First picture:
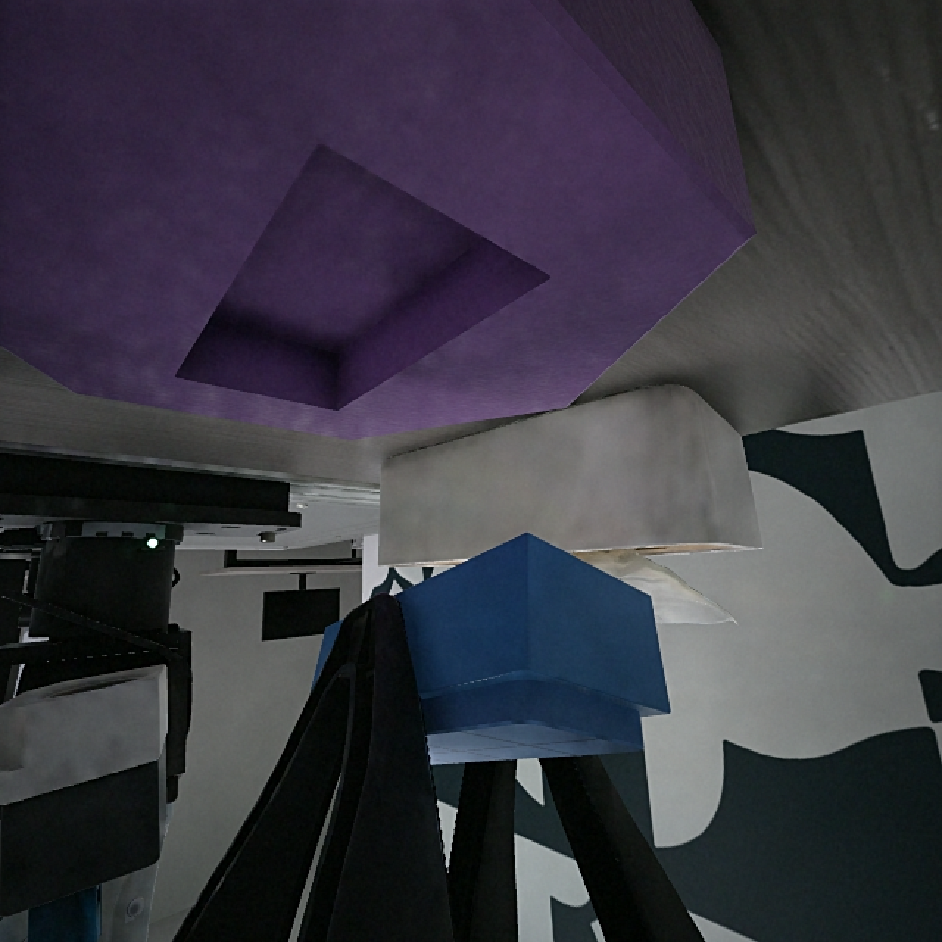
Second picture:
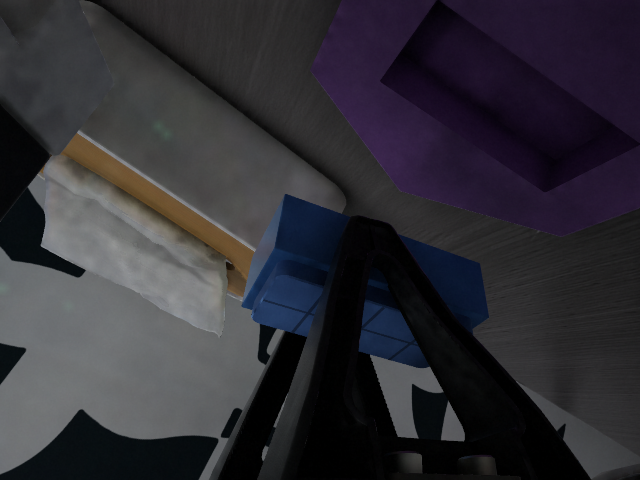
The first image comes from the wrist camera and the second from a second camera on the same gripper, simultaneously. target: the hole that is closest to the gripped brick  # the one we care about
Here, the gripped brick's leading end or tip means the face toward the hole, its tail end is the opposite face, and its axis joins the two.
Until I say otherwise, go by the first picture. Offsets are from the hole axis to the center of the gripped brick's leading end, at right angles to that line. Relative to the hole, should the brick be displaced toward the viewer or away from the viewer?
Toward the viewer
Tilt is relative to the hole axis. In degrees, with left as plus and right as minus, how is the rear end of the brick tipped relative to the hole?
+8°
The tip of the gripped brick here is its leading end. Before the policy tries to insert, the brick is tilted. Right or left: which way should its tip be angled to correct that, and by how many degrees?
Left, 8 degrees
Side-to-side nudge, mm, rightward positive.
-24.0 mm
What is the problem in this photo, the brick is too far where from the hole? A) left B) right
B
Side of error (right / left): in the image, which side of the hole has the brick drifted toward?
Right
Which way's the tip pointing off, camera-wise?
Away from the camera.
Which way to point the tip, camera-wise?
Toward the camera.
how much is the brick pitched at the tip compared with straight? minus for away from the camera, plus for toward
-23°
